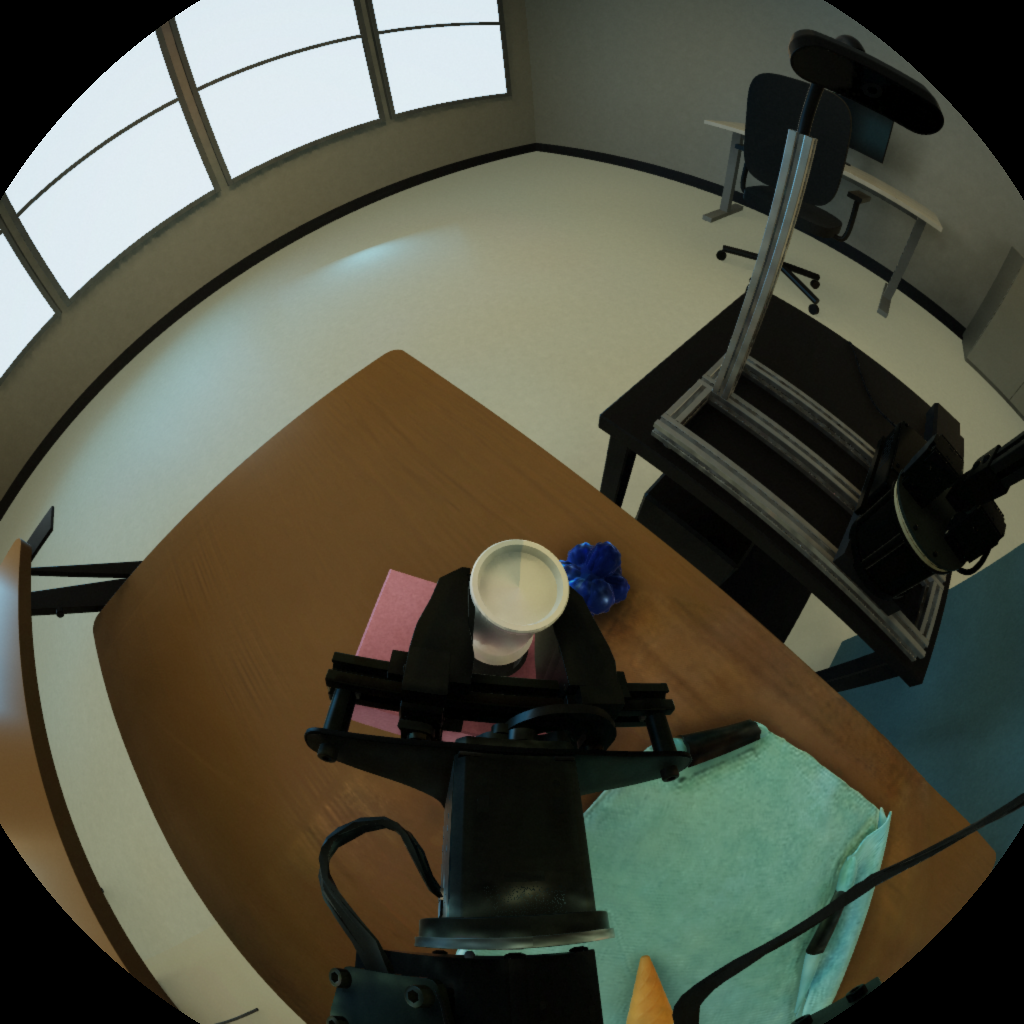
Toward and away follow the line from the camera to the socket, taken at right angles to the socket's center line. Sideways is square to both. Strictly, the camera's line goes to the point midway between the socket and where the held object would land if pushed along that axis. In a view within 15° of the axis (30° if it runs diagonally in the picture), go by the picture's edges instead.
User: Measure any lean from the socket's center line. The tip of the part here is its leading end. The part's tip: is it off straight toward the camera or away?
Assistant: Away, by 15°.
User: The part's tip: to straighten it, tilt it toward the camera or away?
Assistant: Toward, by 15°.
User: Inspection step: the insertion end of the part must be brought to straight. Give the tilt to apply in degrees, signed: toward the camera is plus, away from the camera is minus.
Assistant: 15°
